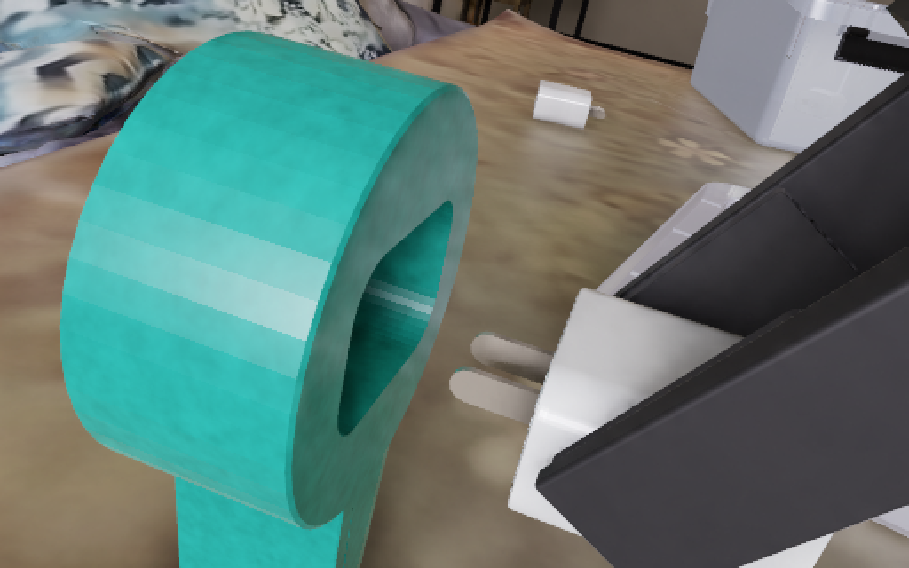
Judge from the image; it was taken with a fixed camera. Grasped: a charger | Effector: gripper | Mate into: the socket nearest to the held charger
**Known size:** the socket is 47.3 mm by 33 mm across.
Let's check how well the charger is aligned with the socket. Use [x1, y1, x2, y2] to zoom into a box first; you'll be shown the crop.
[180, 40, 670, 530]
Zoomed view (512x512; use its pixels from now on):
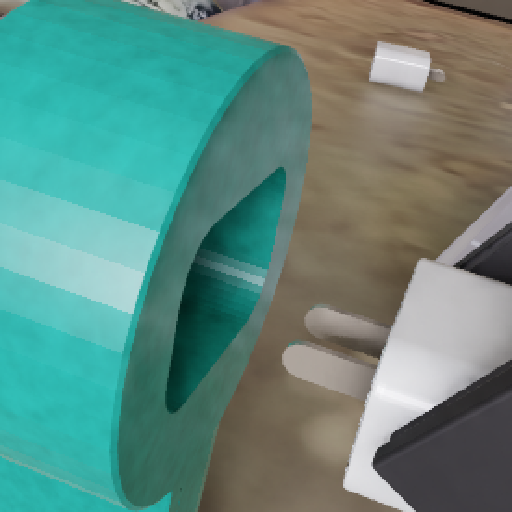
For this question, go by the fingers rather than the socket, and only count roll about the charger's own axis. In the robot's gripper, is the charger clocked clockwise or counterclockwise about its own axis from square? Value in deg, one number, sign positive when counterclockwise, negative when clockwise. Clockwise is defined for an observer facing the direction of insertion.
-1
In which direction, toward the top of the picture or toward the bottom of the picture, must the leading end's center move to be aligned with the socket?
up
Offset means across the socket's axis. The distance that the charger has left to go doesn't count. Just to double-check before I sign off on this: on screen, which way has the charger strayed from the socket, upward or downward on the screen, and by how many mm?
Downward, 4.9 mm
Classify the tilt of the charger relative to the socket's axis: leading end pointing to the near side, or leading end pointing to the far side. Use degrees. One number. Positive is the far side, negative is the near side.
0
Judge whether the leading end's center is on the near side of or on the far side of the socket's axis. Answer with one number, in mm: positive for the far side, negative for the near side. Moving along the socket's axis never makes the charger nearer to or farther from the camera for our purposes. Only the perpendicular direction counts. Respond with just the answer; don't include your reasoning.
+2.4
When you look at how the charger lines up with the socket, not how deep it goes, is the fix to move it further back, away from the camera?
No
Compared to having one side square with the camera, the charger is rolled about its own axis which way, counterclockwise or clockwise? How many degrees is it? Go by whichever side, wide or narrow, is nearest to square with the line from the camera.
counterclockwise, 34 degrees
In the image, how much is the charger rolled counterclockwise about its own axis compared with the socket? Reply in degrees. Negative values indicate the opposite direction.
+2
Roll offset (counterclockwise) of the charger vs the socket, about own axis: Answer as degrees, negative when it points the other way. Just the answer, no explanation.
+2
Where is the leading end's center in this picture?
[295, 333]
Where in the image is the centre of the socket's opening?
[232, 281]
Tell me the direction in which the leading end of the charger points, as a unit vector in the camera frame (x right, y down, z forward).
[-0.93, -0.30, 0.19]
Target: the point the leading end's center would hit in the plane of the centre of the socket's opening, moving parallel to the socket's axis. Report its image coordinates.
[226, 309]
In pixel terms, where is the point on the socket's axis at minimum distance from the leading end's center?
[302, 305]
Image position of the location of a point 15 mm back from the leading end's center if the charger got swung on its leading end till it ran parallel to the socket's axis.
[379, 362]
